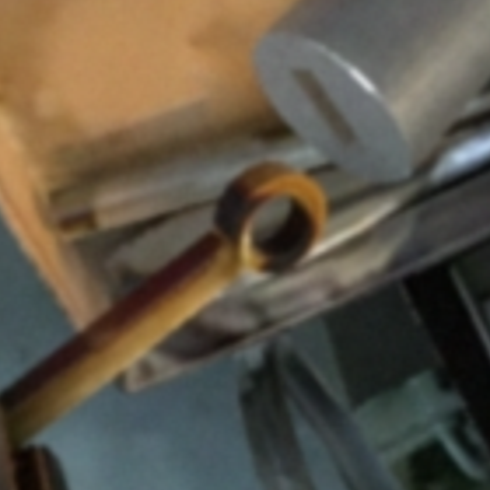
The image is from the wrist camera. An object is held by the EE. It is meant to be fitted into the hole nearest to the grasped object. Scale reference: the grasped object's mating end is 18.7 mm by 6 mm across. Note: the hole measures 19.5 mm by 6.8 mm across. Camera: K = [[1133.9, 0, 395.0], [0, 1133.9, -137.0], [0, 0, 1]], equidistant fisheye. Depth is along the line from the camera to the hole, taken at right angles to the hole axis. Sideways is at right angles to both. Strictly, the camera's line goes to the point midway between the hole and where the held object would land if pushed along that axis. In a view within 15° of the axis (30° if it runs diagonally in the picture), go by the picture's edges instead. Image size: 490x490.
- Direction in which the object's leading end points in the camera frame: [0.72, -0.53, 0.44]
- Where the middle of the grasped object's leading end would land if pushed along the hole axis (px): [357, 134]
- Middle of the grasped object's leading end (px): [312, 184]
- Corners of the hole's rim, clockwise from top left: [288, 69], [310, 70], [368, 152], [345, 149]
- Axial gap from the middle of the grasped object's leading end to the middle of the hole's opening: 12.7 mm
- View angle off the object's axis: 77°
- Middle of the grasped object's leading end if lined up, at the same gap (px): [283, 160]
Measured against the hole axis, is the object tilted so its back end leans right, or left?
Left
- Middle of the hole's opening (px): [328, 111]
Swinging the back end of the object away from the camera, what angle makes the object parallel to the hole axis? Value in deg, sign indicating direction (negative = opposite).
-8
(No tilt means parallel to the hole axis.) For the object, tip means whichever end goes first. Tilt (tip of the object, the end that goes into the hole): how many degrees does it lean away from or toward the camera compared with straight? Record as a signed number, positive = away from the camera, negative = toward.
-8°
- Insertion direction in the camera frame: [0.59, -0.56, 0.58]
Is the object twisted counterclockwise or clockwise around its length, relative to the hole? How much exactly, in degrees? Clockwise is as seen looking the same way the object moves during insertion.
Clockwise, 14°
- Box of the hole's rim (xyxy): [288, 69, 368, 152]
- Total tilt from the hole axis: 11°
